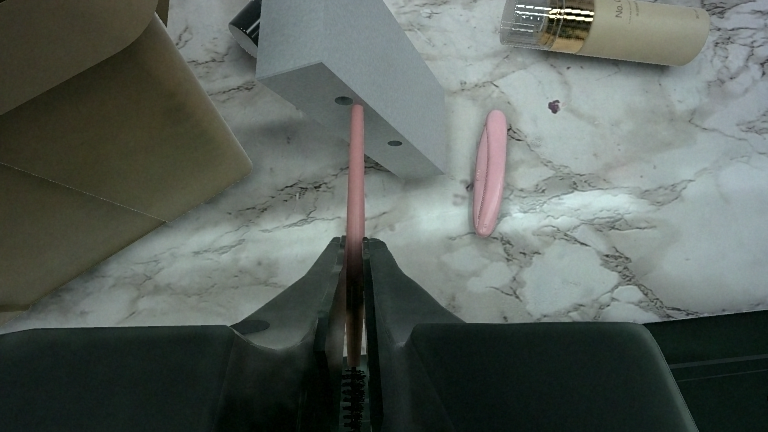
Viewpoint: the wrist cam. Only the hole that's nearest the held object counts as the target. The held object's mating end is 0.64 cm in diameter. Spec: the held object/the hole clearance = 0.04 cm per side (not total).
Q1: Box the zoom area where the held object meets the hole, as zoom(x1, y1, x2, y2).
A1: zoom(300, 80, 410, 190)
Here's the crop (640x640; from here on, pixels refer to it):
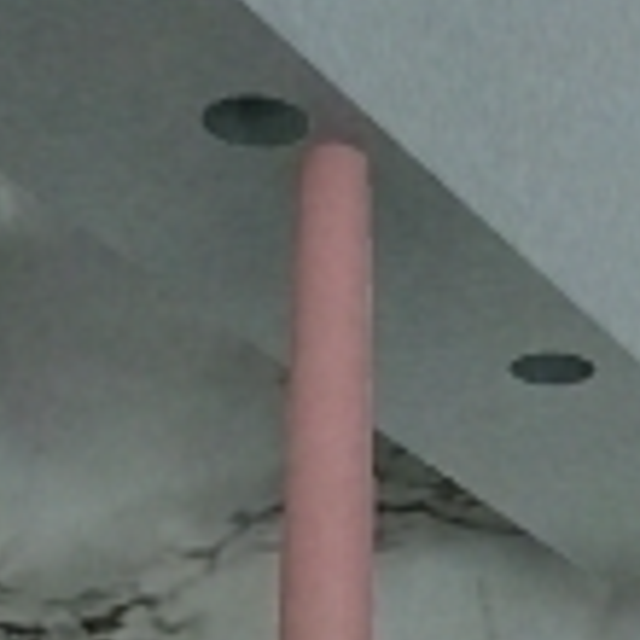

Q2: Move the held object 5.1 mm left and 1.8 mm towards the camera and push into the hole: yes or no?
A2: Yes. It's already straight, so go ahead.

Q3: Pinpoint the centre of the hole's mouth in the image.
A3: (256, 122)

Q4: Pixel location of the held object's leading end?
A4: (333, 154)

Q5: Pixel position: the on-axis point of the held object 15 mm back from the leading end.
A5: (330, 365)

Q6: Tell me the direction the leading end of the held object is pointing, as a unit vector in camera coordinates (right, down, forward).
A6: [0.00, -0.97, 0.22]

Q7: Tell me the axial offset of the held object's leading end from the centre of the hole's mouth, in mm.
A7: 1.1

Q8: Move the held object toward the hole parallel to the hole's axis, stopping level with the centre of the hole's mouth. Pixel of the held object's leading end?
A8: (333, 139)

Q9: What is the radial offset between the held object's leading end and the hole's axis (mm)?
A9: 5.4
